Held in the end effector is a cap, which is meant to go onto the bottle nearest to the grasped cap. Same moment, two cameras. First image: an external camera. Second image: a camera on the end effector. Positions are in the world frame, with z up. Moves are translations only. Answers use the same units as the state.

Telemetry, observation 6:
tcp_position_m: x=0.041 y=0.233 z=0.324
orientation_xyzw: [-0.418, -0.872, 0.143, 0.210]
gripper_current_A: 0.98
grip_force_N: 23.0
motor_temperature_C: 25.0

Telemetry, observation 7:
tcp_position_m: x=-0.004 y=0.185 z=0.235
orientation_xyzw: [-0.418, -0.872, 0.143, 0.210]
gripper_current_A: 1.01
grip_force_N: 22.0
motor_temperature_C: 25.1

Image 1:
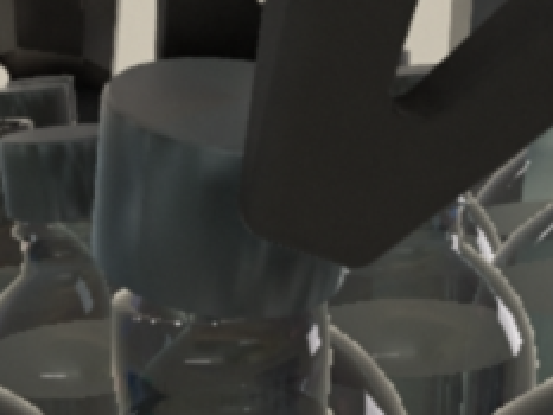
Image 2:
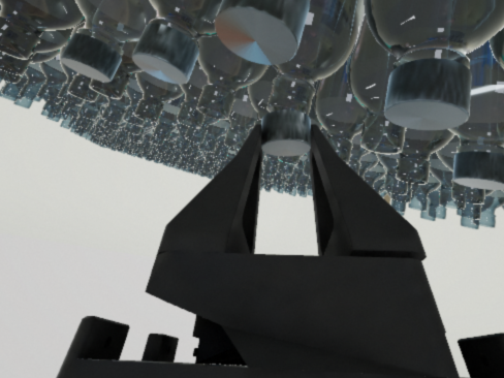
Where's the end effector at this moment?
x=-0.004 y=0.185 z=0.235

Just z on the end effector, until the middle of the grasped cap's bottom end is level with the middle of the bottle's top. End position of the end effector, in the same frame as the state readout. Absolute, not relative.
x=-0.004 y=0.185 z=0.230

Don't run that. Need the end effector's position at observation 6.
x=0.041 y=0.233 z=0.324
